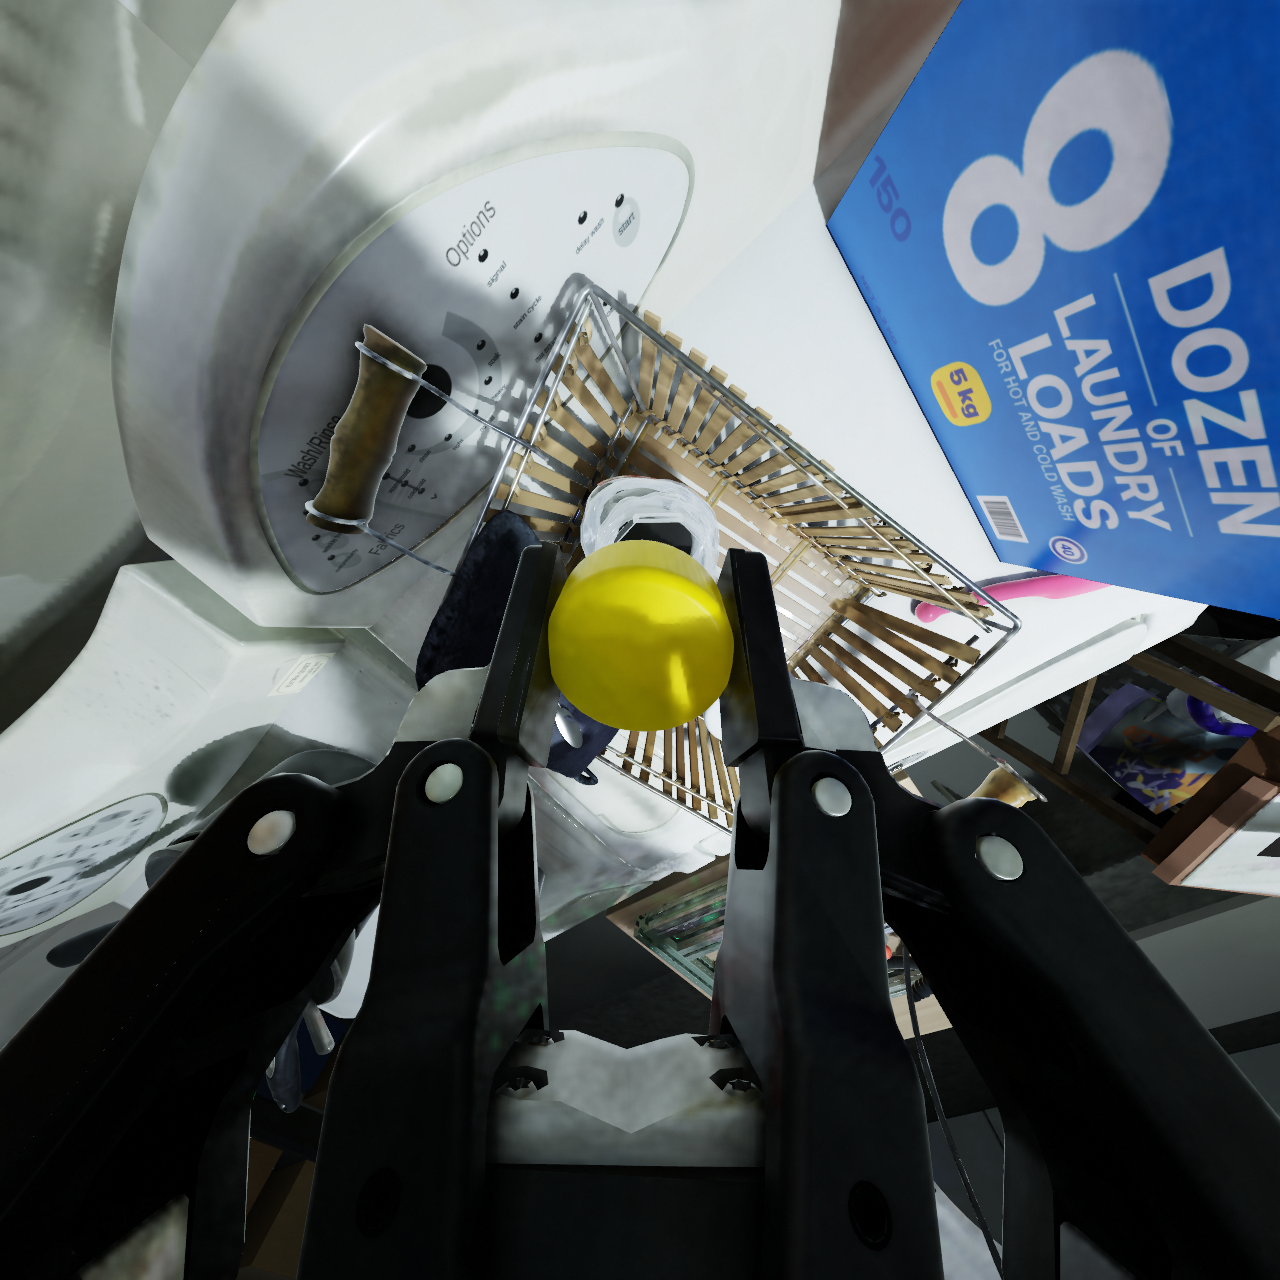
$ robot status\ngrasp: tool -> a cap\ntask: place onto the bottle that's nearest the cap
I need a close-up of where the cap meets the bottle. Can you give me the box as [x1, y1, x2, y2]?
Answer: [560, 490, 830, 760]
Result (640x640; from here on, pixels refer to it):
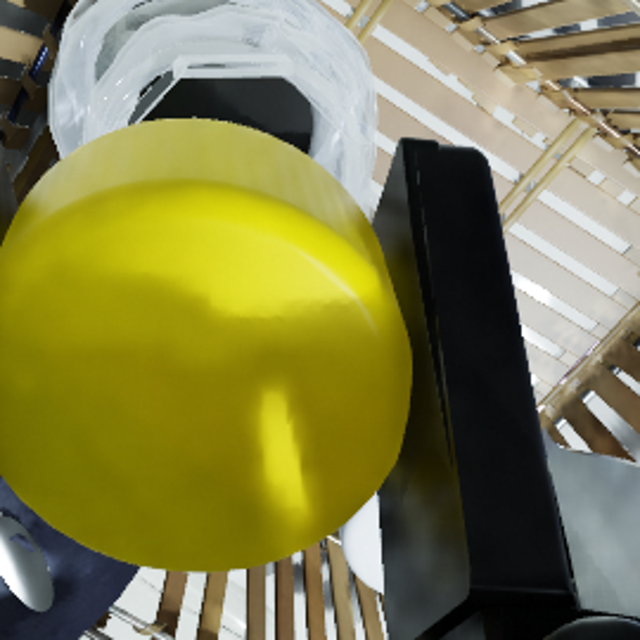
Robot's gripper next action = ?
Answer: Tilt the cap's back end 8° toward the top of the picture, pivoting on its leading end. Shift the cap 3.6 mm right and 6.3 mm toward the top of the picture. Then slide it straight on.
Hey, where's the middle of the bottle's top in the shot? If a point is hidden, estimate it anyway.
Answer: [234, 205]
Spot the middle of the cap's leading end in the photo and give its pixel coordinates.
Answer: [193, 312]
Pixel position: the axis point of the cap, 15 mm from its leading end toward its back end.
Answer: [189, 403]
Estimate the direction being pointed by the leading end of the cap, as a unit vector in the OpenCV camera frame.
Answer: [0.03, -0.51, 0.86]
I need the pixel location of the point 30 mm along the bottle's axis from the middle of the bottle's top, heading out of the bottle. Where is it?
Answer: [235, 297]
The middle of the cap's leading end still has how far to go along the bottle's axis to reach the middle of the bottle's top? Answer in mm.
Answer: Hard to tell from nearly end-on: probably 10 to 21 mm. A look from the side would settle it.
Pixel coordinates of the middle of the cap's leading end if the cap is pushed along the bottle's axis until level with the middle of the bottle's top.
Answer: [199, 263]
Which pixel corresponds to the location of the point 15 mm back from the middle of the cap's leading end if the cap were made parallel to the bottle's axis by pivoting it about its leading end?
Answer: [186, 379]
